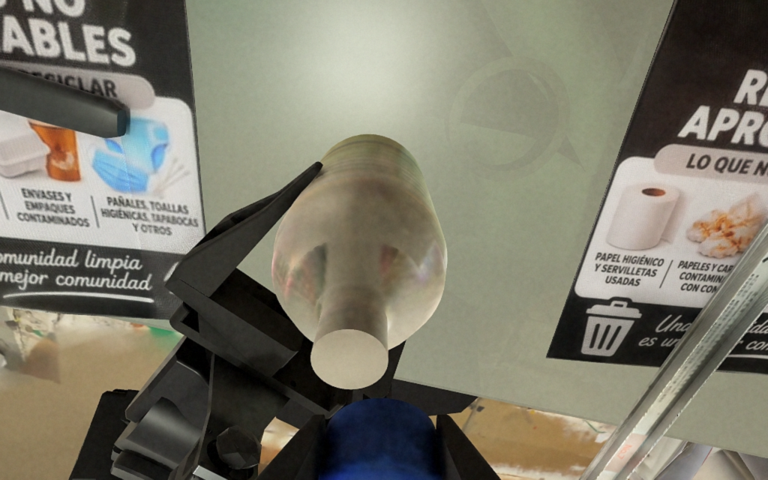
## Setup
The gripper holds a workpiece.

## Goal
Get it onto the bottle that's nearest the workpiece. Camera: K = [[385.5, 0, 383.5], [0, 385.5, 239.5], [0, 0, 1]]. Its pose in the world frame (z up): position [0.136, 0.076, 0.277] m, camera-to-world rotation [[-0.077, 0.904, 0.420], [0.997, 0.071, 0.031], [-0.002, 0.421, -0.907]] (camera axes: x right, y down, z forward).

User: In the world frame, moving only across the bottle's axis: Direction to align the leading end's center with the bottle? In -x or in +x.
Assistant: -x
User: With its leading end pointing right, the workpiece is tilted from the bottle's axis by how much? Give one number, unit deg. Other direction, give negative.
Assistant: 0
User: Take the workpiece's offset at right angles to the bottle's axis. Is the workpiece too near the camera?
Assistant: No
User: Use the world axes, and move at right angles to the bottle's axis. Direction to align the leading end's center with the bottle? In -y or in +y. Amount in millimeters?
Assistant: -y, 10.2 mm
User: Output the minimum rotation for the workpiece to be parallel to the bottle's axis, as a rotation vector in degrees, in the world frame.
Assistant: [0, -2, 0]
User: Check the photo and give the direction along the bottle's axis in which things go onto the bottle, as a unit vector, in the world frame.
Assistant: [0.00, 0.00, -1.00]
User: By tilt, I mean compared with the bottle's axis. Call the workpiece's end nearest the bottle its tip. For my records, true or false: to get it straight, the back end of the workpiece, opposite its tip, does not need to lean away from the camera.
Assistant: True
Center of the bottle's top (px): (349, 360)
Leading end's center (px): (381, 436)
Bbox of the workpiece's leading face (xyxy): [326, 397, 436, 470]
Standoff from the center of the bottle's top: 24.6 mm
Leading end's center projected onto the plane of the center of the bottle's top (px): (381, 367)
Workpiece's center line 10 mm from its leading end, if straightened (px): (380, 474)
